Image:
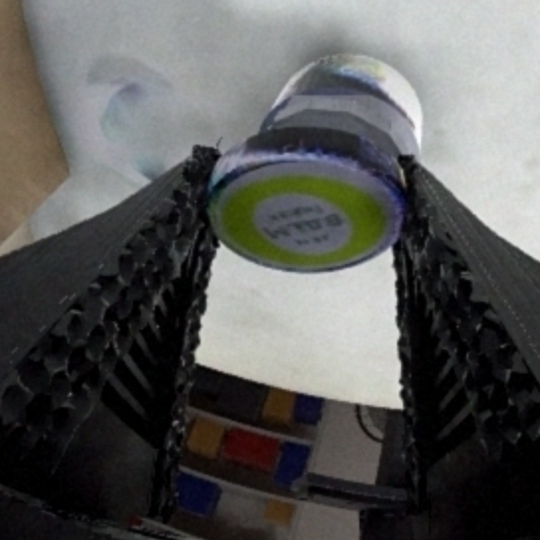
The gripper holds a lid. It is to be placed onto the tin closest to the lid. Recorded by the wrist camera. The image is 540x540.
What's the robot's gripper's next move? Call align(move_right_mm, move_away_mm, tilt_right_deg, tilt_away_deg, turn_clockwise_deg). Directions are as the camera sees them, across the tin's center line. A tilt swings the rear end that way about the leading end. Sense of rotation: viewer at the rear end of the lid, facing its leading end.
align(3.2, 0.5, -12, -4, 0)
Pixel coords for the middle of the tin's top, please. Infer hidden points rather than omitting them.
(330, 174)
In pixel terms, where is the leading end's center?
(306, 198)
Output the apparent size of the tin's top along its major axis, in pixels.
154
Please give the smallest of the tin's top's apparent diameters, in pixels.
114
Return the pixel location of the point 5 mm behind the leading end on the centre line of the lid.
(304, 217)
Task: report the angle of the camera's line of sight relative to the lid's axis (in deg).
50
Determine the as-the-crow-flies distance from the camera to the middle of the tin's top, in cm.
10.5 cm
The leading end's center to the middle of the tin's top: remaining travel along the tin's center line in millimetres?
10.4 mm
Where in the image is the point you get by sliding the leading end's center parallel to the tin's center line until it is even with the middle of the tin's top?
(317, 168)
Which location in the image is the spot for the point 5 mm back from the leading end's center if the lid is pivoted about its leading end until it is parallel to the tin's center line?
(300, 215)
